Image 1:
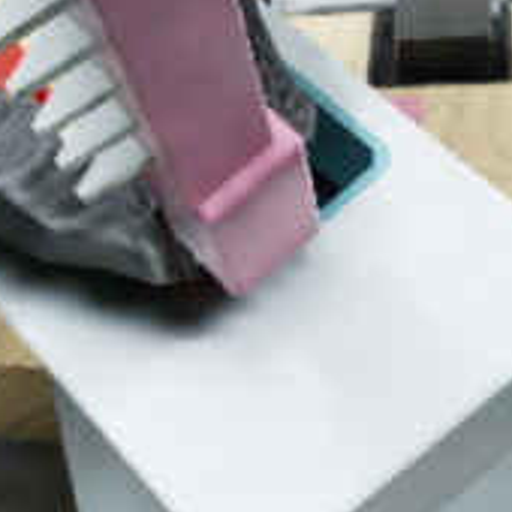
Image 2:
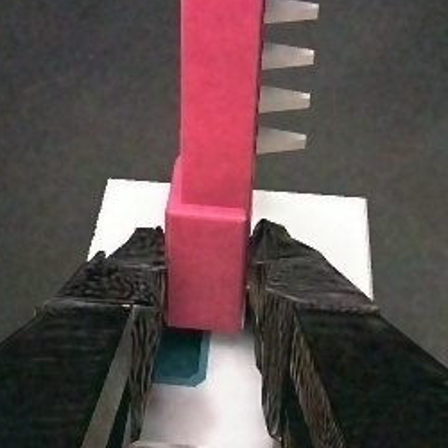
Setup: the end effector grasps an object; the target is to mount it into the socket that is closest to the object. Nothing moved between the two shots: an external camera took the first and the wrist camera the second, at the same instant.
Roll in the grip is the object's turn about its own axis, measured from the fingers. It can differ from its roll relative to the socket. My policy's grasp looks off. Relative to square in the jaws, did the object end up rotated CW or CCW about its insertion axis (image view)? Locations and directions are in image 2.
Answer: CW
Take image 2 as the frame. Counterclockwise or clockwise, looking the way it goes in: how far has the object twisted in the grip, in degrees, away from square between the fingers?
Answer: clockwise, 5 degrees
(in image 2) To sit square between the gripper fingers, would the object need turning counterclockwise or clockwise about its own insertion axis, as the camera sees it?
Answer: Counterclockwise
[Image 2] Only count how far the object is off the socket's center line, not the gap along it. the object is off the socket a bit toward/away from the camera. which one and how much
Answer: away, 4 mm
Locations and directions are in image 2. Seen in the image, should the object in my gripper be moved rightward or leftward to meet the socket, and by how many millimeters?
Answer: Leftward, 9 mm
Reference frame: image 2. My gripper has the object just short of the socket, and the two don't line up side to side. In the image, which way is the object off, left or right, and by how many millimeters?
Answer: Right, 9 mm
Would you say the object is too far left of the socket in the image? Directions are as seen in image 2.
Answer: No
